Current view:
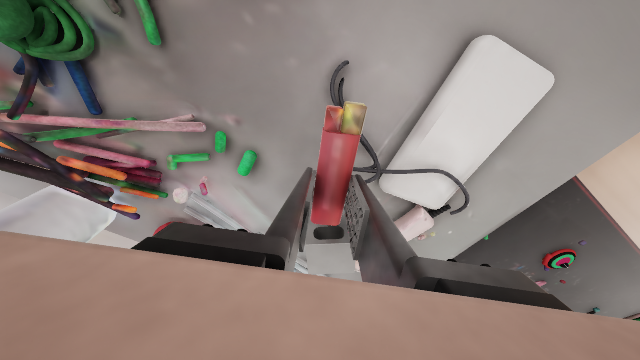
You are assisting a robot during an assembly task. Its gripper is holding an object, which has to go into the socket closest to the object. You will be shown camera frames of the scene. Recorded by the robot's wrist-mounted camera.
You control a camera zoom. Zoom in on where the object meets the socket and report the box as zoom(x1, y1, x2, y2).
zoom(250, 130, 420, 300)
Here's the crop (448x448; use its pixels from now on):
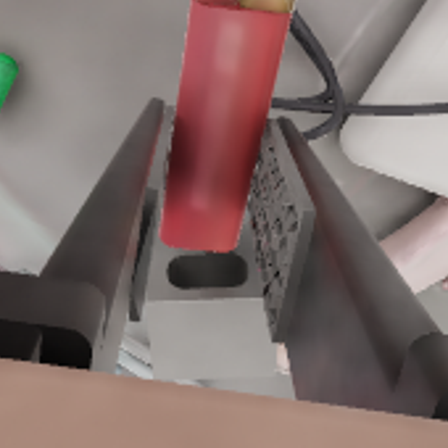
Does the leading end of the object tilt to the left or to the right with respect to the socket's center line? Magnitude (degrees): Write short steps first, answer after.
Leading end at (198, 238)
50 mm back along its center line: (229, 68)
If it were straight, that would be at (193, 66)
The difference has a component of 36.1 px to the right
At about 4.55 px/mm, that's 36.1 / 4.55 = 7.9 mm
Its rear end leans asin(7.9 / 50) = 9° that way, so its leading end points to the left
Answer: 9 degrees left
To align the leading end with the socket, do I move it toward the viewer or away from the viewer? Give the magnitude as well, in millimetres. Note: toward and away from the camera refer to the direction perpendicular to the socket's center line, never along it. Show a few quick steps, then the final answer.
Leading end at (198, 238), socket at (207, 270)
Gap along the axis ≈ 16.8 mm
Pushed straight in, it lands at (199, 283)
Its miss has a component of 12.7 px toward the viewer
Scale that way ≈ 2.59 px/mm
Offset = 12.7 / 2.59 = 4.9 mm
Answer: 4.9 mm away
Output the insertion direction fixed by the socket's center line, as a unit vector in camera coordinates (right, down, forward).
[0.03, 0.86, 0.52]
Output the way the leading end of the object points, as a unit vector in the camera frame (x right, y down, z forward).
[-0.13, 0.85, 0.51]
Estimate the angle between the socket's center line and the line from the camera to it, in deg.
45
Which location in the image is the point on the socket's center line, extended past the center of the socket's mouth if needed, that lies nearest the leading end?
(206, 226)
